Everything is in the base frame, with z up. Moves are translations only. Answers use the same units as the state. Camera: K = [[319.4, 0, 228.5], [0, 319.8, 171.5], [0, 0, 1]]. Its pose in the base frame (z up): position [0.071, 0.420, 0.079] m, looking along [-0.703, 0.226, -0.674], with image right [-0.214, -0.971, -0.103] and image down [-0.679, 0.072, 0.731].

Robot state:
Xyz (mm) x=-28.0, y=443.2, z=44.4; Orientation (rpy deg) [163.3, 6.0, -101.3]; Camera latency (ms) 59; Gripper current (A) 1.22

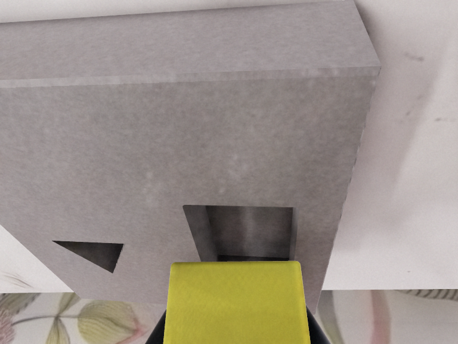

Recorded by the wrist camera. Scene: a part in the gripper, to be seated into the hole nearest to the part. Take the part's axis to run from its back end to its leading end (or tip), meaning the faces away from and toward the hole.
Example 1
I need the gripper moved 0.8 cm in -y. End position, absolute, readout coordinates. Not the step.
x=-28.0, y=435.2, z=44.4
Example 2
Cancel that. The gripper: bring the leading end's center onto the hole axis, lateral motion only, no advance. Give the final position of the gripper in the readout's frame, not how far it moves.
x=-28.6, y=440.8, z=44.4
